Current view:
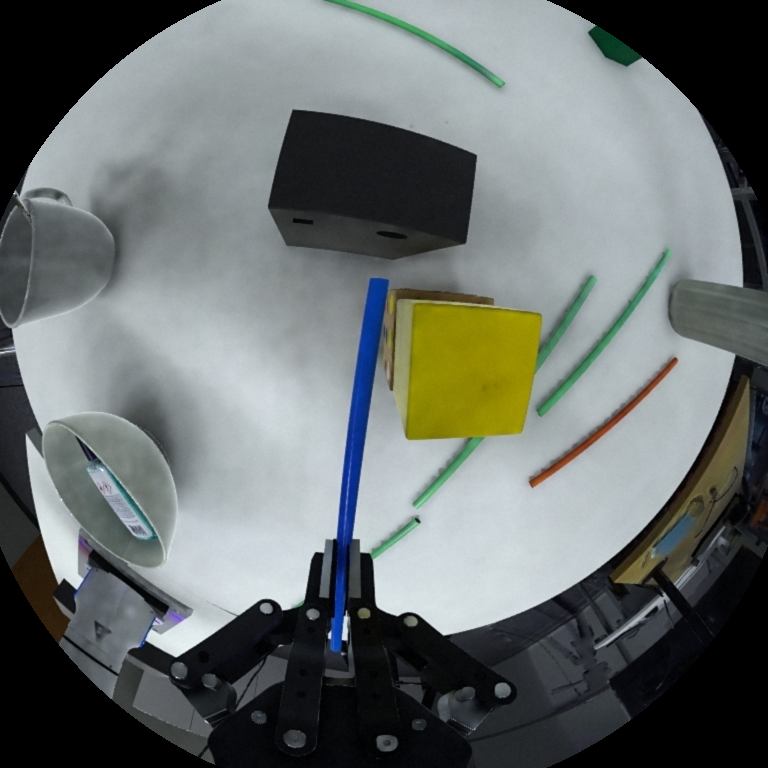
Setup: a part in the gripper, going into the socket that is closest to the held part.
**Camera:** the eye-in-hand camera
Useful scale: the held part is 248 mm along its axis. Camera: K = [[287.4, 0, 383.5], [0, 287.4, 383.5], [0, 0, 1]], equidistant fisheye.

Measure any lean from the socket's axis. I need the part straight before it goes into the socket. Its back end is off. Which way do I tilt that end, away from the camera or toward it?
Away from the camera.
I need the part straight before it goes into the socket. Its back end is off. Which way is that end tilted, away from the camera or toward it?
Toward the camera.
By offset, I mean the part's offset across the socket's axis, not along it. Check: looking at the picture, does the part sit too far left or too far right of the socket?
Too far left
